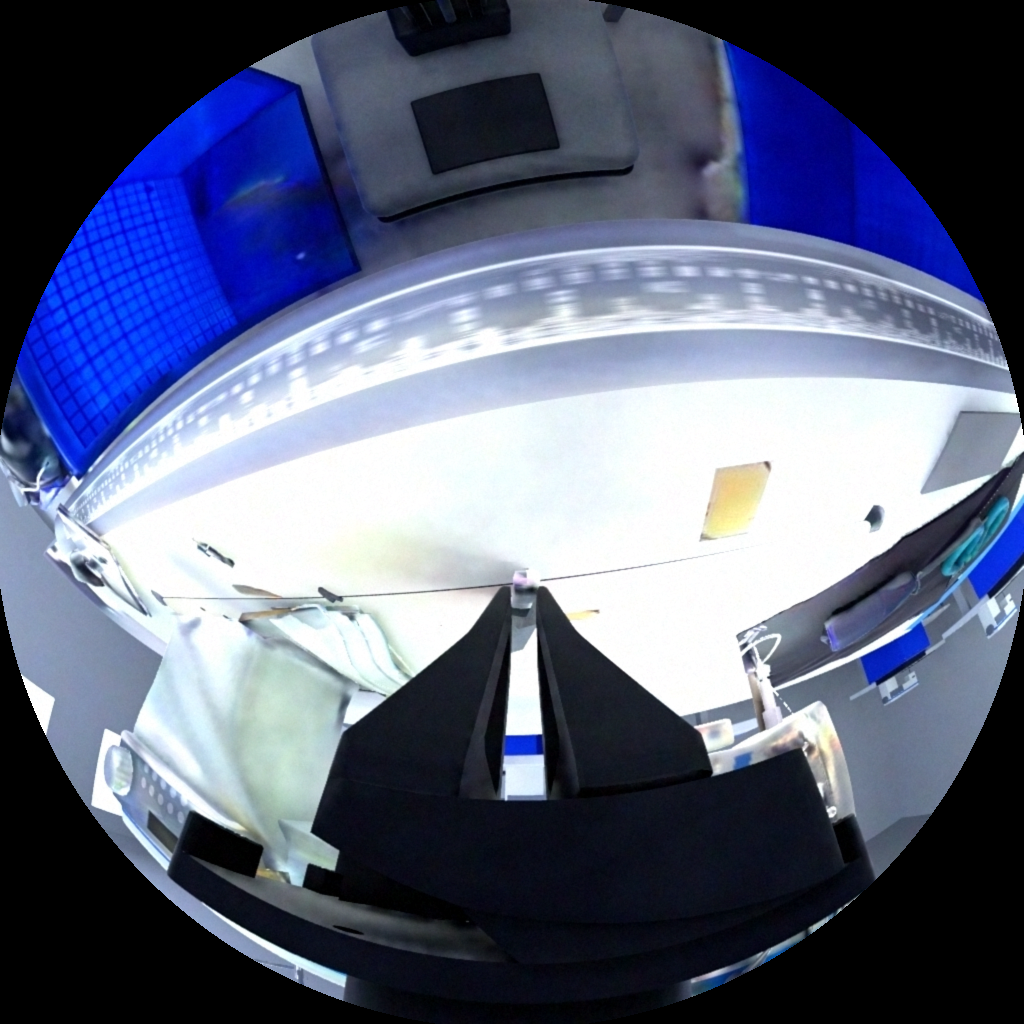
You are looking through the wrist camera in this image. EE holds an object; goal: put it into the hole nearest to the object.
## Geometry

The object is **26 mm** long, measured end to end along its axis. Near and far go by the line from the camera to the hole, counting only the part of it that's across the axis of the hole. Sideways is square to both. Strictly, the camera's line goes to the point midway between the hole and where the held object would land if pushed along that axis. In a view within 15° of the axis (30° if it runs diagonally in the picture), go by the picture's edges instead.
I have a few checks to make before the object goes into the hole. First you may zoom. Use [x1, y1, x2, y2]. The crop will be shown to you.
[460, 520, 570, 630]
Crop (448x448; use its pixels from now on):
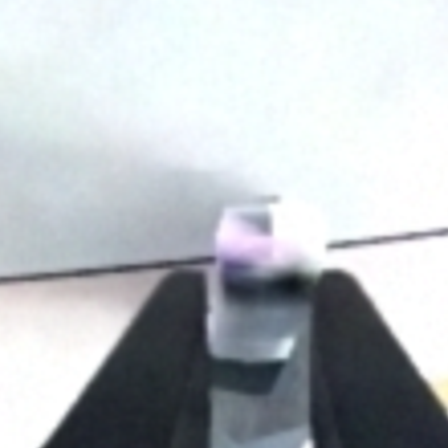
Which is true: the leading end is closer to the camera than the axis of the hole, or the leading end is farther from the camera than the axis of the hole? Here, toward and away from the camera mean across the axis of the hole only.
Farther
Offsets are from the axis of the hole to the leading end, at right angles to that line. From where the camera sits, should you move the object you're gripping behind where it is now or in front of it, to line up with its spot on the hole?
In front
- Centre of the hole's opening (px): [250, 367]
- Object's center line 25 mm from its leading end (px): [270, 239]
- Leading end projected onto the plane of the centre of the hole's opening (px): [247, 339]
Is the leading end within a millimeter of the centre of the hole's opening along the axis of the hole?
Yes
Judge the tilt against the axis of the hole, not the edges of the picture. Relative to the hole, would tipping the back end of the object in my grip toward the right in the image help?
Yes
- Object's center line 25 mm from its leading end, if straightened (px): [320, 169]
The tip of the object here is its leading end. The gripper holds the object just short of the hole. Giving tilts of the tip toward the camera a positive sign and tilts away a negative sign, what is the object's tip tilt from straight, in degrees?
-16°
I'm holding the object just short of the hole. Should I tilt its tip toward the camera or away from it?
Toward the camera.
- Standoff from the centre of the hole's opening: 0.8 mm
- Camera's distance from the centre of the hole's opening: 12.6 cm
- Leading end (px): [249, 335]
